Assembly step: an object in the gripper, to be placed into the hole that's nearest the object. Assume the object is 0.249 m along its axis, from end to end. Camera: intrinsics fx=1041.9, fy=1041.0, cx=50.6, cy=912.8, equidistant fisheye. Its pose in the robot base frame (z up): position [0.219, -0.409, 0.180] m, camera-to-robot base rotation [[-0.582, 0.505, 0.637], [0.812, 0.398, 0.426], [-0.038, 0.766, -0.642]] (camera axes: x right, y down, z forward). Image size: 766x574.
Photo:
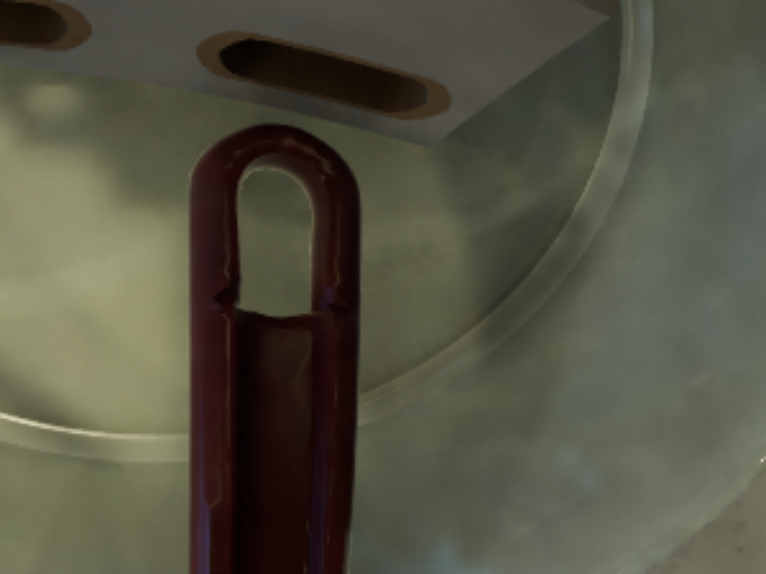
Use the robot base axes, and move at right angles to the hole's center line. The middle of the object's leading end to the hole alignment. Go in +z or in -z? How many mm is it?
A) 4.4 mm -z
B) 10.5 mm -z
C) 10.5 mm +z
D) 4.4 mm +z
C
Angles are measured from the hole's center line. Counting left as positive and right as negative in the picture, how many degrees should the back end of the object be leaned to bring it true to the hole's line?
7.7°
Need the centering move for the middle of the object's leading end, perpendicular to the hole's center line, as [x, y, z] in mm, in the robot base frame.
[-5.6, -0.3, 10.5]
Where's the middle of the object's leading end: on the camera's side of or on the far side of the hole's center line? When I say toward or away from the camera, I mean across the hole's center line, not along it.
far side
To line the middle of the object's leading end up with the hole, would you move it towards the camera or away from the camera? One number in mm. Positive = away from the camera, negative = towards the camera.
-11.0
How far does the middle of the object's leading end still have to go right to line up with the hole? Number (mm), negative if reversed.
4.7
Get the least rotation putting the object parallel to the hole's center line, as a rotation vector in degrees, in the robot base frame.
[4, 1, -7]
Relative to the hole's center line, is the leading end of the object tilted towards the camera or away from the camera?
towards
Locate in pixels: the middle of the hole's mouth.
(324, 76)
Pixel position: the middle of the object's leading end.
(275, 125)
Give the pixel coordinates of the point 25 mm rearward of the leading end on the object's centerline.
(275, 322)
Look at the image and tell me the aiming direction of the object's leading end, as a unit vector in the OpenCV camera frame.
[0.00, -0.90, -0.43]
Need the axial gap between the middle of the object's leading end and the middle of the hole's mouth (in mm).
3.0
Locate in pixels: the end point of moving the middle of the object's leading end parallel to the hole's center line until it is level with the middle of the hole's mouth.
(278, 103)
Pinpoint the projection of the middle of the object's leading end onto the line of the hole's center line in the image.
(321, 99)
